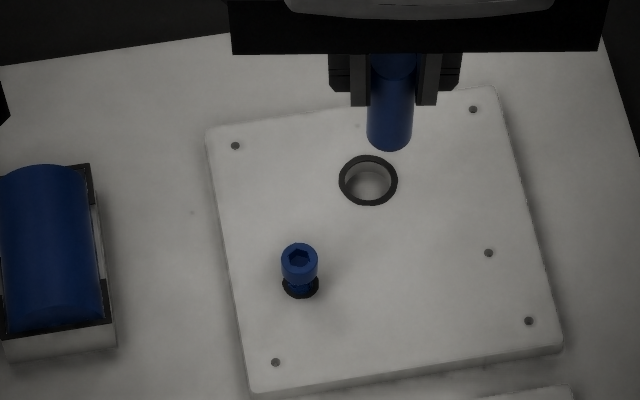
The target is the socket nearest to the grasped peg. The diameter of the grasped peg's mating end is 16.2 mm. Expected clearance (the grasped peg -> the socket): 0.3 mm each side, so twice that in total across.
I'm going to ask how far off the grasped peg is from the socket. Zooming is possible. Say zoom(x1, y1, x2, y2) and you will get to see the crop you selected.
zoom(240, 40, 500, 300)
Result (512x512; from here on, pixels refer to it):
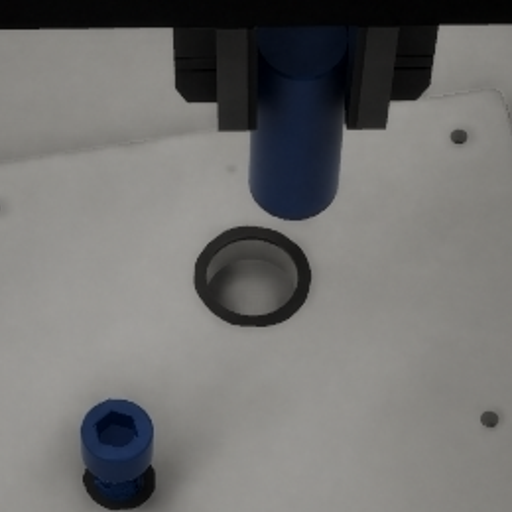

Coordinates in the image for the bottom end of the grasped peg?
(293, 181)

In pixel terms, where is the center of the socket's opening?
(252, 276)

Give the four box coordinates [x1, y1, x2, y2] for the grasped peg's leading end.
[248, 142, 338, 221]

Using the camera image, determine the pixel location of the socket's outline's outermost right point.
(298, 278)

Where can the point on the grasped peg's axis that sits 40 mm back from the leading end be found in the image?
(301, 69)

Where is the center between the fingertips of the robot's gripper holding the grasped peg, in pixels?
(300, 61)

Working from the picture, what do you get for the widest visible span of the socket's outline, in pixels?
92 px

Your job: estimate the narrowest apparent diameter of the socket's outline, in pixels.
78 px

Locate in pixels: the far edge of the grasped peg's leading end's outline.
(295, 142)

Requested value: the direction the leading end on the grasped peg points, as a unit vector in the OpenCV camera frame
[0.00, 0.44, 0.90]

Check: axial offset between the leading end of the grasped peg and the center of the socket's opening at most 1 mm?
No

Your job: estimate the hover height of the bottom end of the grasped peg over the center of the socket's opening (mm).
33.7 mm

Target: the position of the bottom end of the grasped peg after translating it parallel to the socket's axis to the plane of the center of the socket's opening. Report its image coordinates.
(287, 278)

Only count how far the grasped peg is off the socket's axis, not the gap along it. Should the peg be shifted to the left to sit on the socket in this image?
Yes

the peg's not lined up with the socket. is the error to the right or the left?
to the right

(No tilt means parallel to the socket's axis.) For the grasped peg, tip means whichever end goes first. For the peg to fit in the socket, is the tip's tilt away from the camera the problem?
Yes

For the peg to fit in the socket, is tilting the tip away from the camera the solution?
No
